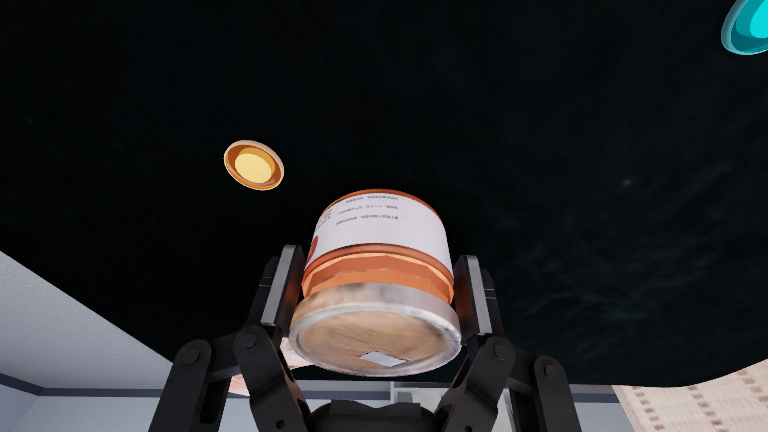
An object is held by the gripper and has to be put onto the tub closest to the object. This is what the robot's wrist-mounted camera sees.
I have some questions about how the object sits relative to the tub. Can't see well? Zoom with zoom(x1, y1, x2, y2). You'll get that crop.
zoom(240, 142, 530, 432)
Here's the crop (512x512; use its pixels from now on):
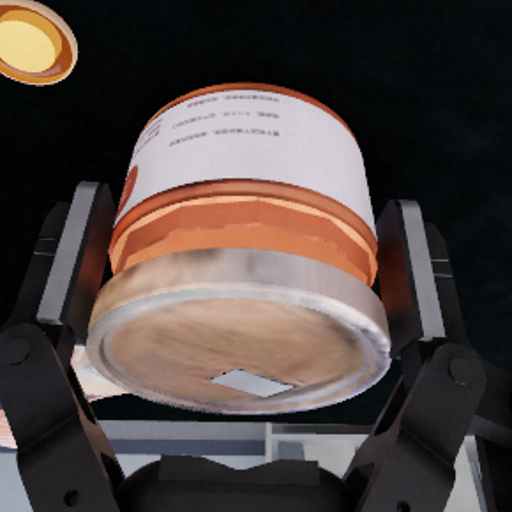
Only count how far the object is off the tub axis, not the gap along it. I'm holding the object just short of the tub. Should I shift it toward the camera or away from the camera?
I should shift it toward the camera.
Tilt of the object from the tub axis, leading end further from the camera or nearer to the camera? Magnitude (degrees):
0 deg
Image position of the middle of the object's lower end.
[239, 328]
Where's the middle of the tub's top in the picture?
[242, 299]
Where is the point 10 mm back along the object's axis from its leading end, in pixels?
[238, 362]
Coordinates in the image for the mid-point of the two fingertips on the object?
[248, 194]
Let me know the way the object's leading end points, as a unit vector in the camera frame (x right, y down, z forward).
[0.02, -0.69, 0.73]
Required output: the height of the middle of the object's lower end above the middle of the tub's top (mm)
6.9 mm
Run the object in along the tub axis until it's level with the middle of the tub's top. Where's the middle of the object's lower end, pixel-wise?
[240, 306]
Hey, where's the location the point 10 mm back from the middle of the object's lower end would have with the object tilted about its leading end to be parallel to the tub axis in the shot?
[238, 363]
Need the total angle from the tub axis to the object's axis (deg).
0 deg
